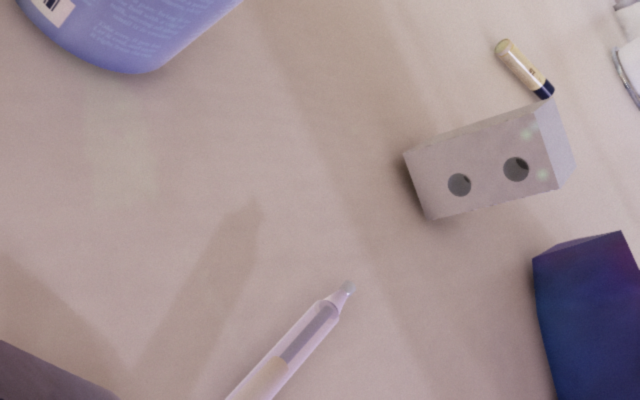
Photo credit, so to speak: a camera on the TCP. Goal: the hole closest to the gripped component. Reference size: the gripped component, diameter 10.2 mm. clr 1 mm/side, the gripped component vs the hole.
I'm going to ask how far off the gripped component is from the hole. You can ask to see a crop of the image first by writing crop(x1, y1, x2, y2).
crop(270, 110, 510, 350)
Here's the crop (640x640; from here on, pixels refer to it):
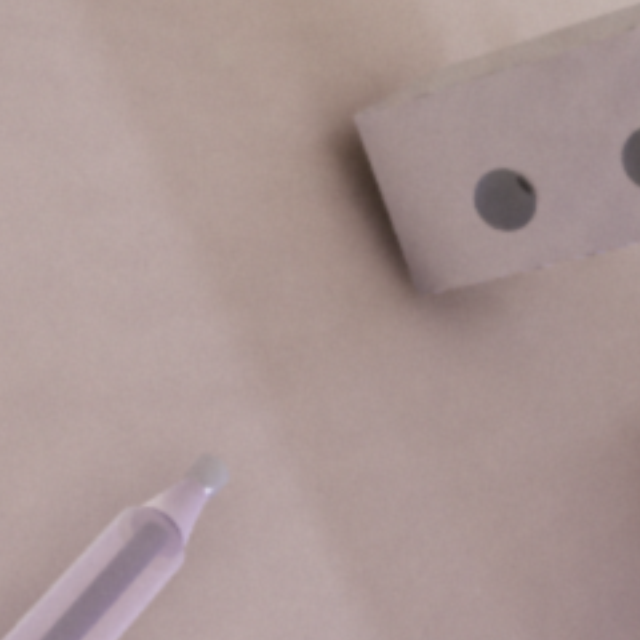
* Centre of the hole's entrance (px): (504, 200)
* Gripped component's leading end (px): (212, 469)
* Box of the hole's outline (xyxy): [473, 168, 536, 231]
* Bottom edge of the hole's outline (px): (502, 230)
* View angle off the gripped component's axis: 48 degrees
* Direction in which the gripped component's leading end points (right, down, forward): [0.53, -0.46, 0.71]
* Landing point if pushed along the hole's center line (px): (500, 224)
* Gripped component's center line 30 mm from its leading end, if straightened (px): (97, 567)
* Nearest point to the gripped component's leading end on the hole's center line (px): (216, 437)
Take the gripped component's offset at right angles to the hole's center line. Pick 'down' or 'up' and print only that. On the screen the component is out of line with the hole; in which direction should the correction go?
up
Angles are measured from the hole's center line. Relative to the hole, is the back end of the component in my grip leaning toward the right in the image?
No
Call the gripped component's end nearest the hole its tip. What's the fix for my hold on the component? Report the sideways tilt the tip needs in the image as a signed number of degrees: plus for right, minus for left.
-3°
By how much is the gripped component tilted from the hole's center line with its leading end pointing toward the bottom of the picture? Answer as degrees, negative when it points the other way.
-12
